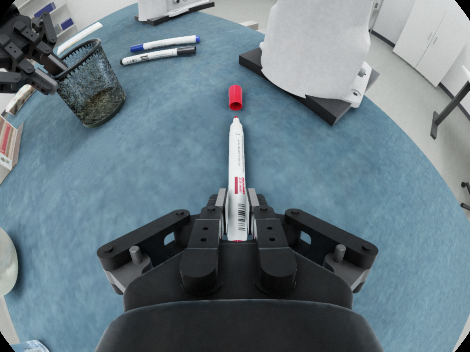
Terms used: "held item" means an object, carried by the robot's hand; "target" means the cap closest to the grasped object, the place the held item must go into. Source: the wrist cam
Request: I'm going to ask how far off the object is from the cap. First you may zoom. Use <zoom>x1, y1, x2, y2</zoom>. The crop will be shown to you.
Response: <zoom>170, 70, 270, 170</zoom>
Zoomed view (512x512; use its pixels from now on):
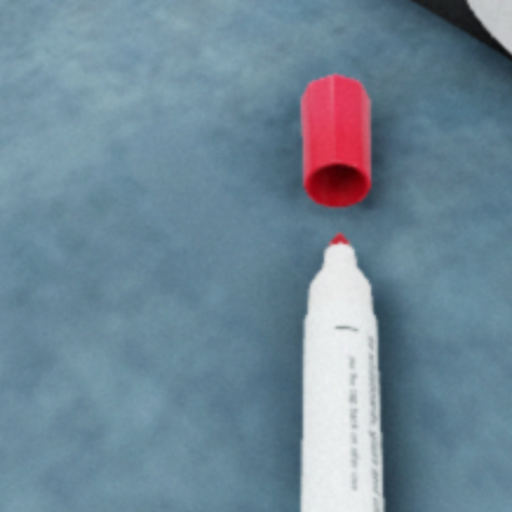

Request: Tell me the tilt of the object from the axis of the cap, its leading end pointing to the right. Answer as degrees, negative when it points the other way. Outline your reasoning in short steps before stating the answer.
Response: Leading end at (339, 235)
50 mm back along its center line: (341, 416)
If it were straight, that would be at (344, 427)
The difference has a component of 2.6 px to the left
At about 5.27 px/mm, that's 2.6 / 5.27 = 0.5 mm
Its back end leans asin(0.5 / 50) = 1° that way, so its leading end points to the right
Answer: 1

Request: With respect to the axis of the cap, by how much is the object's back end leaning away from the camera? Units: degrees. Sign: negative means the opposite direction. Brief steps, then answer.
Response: If it were straight, the object would be seen about 47° from end-on
It's seen about 43° from end-on
Its back end leans 47 - 43 = 4° nearer to the camera, so its leading end points further from the camera
Answer: -4

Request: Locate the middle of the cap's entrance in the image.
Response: (337, 185)

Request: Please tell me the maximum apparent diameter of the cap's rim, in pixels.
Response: 58

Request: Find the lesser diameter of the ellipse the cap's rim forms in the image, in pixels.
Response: 41

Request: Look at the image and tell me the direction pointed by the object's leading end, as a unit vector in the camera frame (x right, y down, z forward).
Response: [0.00, -0.87, 0.49]

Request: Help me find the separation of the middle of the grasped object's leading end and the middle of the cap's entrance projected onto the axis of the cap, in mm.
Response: 16.1

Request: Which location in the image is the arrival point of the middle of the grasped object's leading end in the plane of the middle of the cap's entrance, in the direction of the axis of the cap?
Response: (338, 185)

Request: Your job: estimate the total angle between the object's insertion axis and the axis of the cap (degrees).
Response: 4

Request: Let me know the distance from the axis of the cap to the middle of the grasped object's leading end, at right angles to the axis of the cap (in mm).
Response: 0.1
